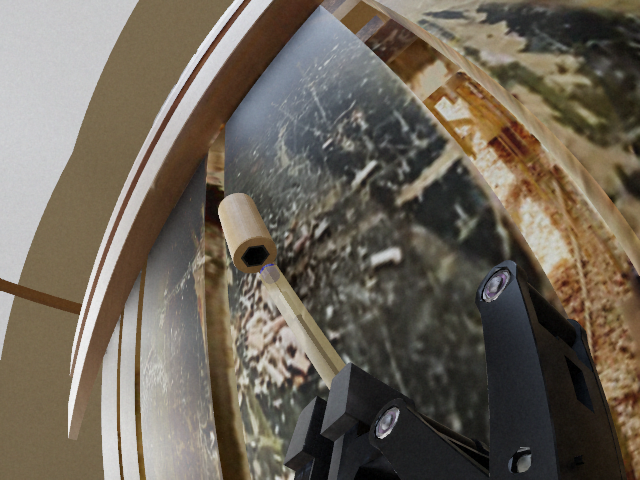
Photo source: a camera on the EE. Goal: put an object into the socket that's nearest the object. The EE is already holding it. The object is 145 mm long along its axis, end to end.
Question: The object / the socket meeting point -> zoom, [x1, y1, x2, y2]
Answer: [200, 190, 370, 360]
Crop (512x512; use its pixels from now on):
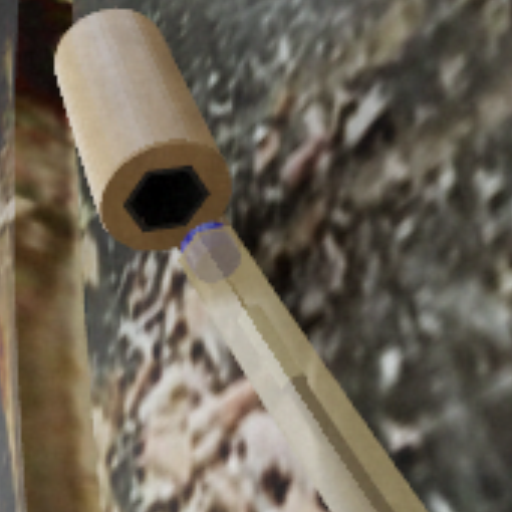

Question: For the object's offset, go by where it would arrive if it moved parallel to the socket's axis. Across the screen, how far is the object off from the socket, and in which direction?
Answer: 2.1 mm to the right

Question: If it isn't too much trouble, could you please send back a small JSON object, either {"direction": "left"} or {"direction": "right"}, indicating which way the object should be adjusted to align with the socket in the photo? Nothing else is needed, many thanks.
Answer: {"direction": "left"}

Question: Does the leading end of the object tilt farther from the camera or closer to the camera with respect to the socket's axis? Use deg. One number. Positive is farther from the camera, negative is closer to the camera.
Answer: -3

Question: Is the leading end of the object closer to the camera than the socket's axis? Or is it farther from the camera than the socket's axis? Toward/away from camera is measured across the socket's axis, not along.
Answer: Closer

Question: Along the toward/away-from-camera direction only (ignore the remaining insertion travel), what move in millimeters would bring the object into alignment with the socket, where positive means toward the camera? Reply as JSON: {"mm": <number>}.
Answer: {"mm": -6.1}

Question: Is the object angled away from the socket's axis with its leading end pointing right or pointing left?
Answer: Left

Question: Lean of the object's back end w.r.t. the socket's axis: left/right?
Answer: Right

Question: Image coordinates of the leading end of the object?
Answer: (203,240)

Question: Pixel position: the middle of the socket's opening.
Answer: (166,199)

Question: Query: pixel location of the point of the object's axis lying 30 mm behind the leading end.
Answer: (335,446)

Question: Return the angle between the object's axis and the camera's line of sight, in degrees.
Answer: 48°

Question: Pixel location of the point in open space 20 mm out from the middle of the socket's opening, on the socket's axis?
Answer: (213,310)

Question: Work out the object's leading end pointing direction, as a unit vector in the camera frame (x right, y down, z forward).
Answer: [-0.50, -0.57, 0.66]

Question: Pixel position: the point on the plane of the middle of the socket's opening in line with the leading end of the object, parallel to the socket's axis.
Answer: (167,158)
